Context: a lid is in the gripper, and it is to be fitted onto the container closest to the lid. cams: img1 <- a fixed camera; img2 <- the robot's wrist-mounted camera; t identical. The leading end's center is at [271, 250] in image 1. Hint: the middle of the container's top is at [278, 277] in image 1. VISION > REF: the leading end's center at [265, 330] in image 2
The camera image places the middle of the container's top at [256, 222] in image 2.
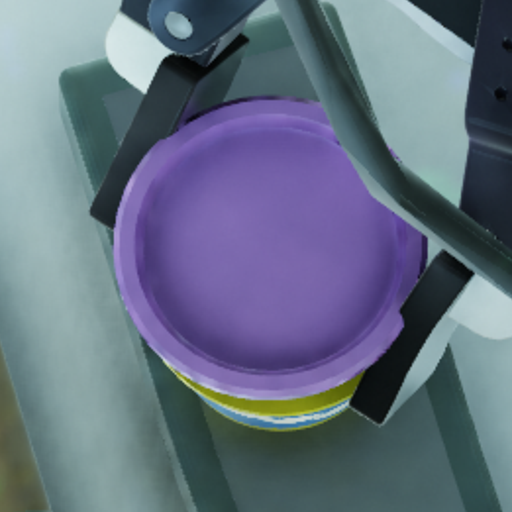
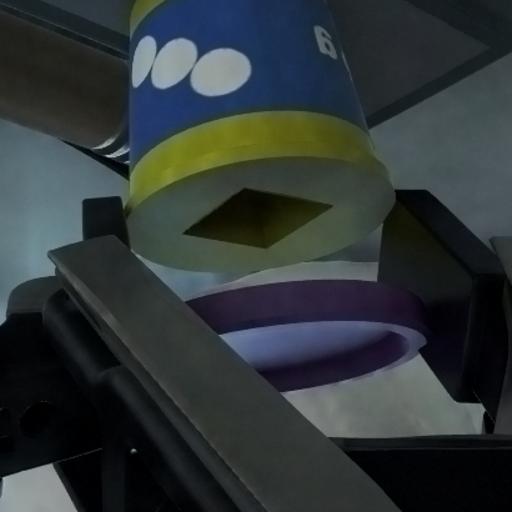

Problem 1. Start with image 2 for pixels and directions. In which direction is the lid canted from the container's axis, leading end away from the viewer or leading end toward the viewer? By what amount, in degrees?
toward, 2°
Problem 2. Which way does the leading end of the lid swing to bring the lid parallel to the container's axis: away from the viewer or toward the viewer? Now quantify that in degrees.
away, 2°
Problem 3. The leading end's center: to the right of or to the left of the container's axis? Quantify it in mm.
left, 1.1 mm
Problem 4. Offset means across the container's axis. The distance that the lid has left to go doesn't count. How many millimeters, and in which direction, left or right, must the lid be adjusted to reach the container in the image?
1.1 mm, right
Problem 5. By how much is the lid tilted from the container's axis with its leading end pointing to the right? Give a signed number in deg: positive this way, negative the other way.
-1
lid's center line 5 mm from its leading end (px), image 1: [271, 244]
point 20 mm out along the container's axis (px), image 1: [278, 249]
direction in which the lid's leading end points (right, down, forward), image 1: [-0.02, 0.20, 0.98]
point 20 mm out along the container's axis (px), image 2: [272, 328]
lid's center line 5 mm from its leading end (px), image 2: [270, 359]
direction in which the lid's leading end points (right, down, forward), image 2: [-0.07, -0.91, 0.41]
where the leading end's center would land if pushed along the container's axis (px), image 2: [250, 224]
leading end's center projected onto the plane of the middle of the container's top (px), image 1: [271, 278]
